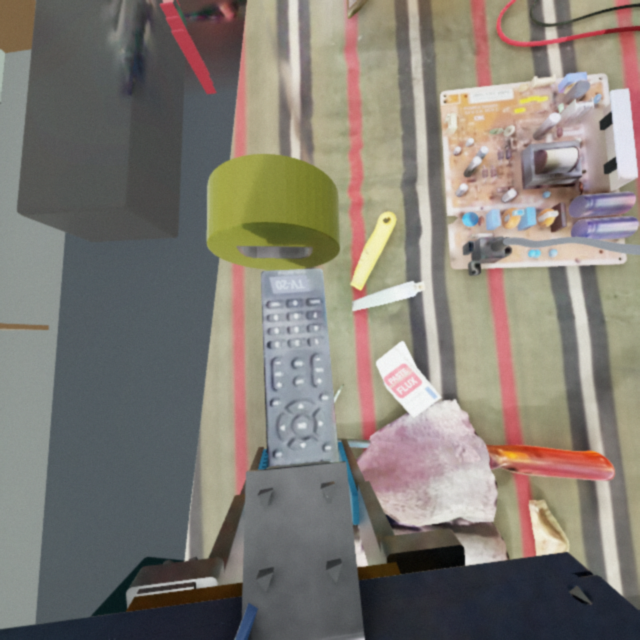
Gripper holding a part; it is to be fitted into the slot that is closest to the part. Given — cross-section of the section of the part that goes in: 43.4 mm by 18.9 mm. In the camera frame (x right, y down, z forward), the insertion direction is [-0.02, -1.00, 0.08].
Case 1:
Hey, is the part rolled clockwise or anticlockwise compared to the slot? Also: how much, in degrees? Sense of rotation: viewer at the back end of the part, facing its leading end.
0°
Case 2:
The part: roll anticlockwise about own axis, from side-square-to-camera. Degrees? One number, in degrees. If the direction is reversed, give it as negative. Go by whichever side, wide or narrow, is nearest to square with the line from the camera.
0
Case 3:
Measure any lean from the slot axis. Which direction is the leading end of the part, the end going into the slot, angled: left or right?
left
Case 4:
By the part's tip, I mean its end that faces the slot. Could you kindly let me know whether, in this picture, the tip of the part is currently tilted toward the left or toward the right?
The tip is tilted toward the left.
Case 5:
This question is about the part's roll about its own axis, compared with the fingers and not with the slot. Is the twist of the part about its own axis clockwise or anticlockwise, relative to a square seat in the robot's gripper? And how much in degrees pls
clockwise, 1°
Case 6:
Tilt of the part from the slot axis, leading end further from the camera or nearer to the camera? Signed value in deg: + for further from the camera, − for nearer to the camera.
+3
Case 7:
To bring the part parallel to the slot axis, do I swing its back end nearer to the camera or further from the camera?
further
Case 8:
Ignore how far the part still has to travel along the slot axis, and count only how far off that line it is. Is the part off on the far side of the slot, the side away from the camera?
No
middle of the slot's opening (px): [276, 252]
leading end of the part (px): [292, 273]
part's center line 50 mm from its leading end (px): [296, 342]
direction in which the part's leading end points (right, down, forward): [-0.07, -0.99, 0.11]
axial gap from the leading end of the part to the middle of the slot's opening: 17.6 mm
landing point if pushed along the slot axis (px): [291, 249]
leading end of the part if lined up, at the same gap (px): [276, 275]
